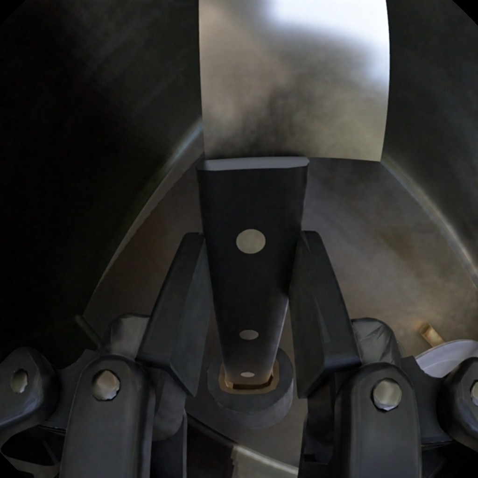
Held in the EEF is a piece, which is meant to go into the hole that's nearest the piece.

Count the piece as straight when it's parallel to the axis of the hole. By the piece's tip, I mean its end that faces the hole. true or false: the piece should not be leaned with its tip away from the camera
true
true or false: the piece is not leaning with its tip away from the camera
false
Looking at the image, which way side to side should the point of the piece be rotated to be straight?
Right
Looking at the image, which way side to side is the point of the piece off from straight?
Left
